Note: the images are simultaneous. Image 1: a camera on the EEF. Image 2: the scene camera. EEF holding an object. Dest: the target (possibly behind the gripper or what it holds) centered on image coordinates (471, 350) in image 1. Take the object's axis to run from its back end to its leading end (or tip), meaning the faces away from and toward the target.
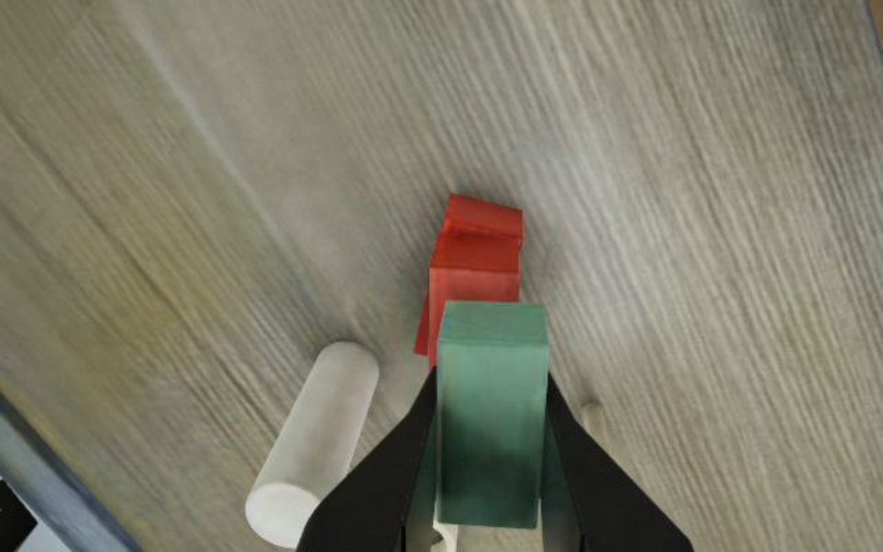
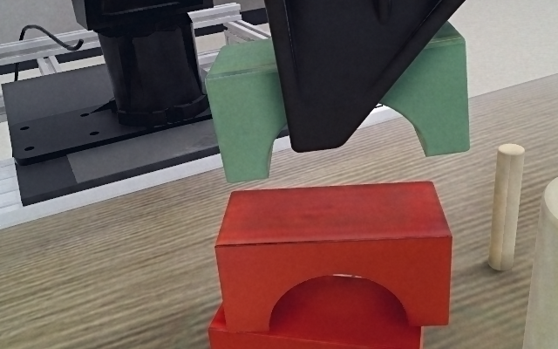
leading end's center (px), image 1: (491, 389)
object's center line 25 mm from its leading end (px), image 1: (489, 433)
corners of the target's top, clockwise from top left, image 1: (426, 267), (520, 271), (511, 425), (427, 420)
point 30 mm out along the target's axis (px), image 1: (465, 402)
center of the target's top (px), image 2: (330, 210)
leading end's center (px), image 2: (343, 144)
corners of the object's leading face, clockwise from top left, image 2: (239, 138), (446, 109), (470, 152), (226, 185)
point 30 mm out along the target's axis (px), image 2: (324, 106)
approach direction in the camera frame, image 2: [0.09, 0.89, 0.45]
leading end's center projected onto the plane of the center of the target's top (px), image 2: (345, 196)
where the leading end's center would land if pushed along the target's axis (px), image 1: (493, 362)
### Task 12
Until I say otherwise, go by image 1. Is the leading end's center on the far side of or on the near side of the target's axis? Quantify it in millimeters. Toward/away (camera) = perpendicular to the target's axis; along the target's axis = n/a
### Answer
far side, 4.1 mm
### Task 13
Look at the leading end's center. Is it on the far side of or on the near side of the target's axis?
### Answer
far side
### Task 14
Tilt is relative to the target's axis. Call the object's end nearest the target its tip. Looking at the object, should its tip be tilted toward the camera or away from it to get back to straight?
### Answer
toward
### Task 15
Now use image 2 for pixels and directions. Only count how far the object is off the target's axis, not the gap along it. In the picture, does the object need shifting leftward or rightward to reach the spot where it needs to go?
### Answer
It needs shifting leftward.
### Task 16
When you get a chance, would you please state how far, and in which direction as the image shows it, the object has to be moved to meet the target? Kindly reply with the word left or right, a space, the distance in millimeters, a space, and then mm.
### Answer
left 4.3 mm
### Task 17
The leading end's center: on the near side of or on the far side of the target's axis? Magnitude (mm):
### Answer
far side, 7.5 mm
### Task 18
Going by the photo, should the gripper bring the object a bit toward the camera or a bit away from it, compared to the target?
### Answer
A bit toward the camera, 7.5 mm.
